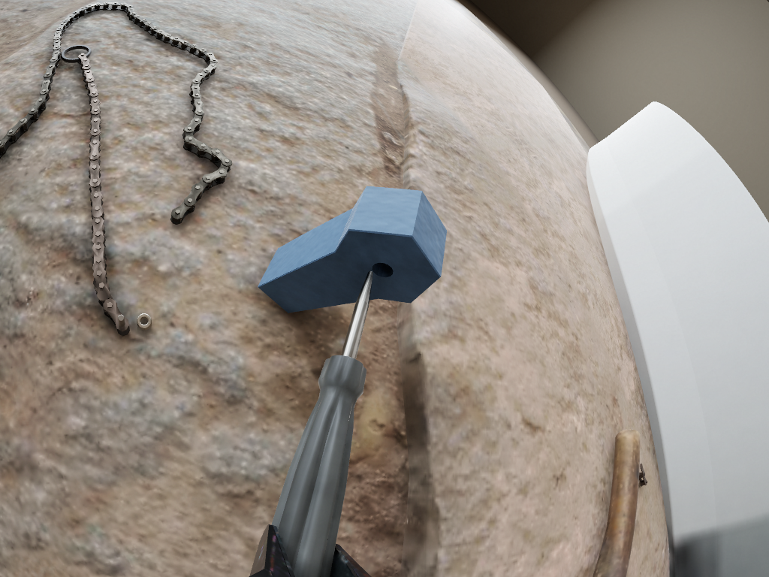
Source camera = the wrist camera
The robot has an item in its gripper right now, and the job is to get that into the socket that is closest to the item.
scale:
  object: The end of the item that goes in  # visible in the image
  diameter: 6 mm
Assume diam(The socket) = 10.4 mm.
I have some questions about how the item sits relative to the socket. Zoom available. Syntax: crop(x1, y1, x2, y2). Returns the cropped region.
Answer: crop(320, 250, 420, 350)
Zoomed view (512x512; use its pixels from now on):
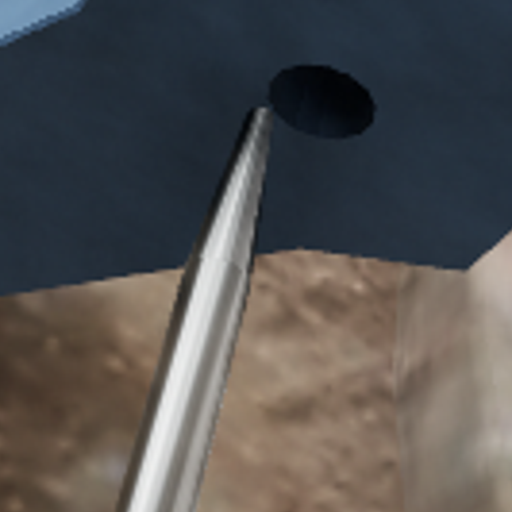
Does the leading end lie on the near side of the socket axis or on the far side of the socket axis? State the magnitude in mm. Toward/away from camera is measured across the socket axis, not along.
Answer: Far side, 2 mm
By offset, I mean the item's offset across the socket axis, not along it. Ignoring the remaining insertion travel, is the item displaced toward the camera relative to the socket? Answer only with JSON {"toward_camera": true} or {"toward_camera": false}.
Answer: {"toward_camera": false}
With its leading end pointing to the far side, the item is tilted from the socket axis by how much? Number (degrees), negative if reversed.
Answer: 6
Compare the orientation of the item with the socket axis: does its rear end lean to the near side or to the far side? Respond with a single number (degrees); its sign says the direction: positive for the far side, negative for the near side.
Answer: -6
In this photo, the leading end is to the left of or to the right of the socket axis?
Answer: Left
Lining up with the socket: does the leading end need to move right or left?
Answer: Right
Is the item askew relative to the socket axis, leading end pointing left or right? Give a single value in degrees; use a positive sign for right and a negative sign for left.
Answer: -1
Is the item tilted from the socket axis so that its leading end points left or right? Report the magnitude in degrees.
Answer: Left, 1°
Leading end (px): x=261, y=114
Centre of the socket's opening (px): x=321, y=102
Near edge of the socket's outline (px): x=332, y=67
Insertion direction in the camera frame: [0.20, -0.78, 0.60]
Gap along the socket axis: 1 mm
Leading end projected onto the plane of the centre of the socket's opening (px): x=265, y=103
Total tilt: 7°
